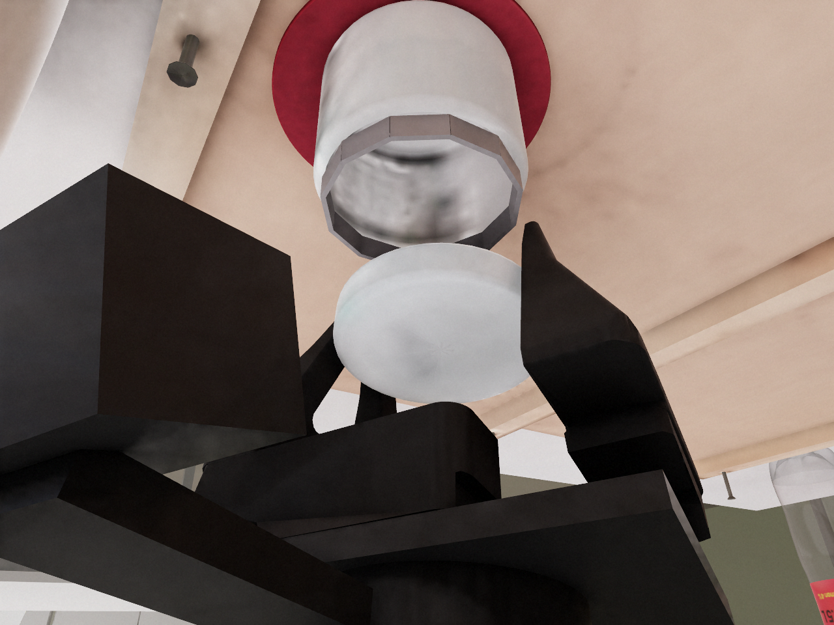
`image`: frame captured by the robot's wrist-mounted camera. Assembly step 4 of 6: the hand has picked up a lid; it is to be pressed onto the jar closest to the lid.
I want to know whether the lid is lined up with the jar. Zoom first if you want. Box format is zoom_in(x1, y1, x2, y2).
zoom_in(240, 70, 610, 440)
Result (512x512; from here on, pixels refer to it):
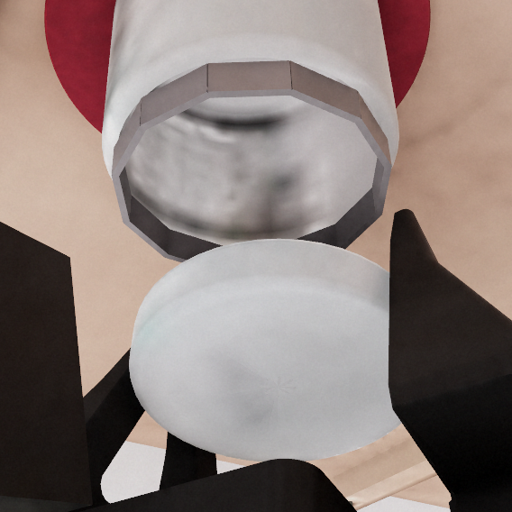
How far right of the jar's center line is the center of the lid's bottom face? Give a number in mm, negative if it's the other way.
4.0
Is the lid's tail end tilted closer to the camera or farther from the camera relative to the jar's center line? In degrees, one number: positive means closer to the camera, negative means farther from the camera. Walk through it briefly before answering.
If it were straight, the lid would be seen about 60° from end-on
It's seen about 50° from end-on
Its tail end leans 60 - 50 = 10° closer to the camera, so its leading end points farther from the camera
Final answer: 10
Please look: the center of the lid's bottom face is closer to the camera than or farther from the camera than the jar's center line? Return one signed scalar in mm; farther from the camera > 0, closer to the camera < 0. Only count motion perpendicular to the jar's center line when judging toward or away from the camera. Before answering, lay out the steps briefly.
Leading end at (277, 345), jar at (251, 195)
Gap along the axis ≈ 19.2 mm
Pushed straight on, it lands at (274, 271)
Its miss has a component of 77.0 px farther from the camera
Scale that way ≈ 2.95 px/mm
Offset = 77.0 / 2.95 = 26.1 mm
Final answer: 26.1
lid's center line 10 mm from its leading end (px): (277, 383)
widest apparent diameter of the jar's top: 279 px
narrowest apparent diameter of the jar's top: 185 px
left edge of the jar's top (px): (113, 201)
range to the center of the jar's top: 15.4 cm
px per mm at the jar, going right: 5.1
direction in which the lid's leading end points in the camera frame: [0.03, -0.76, 0.65]
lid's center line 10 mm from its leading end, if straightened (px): (279, 388)
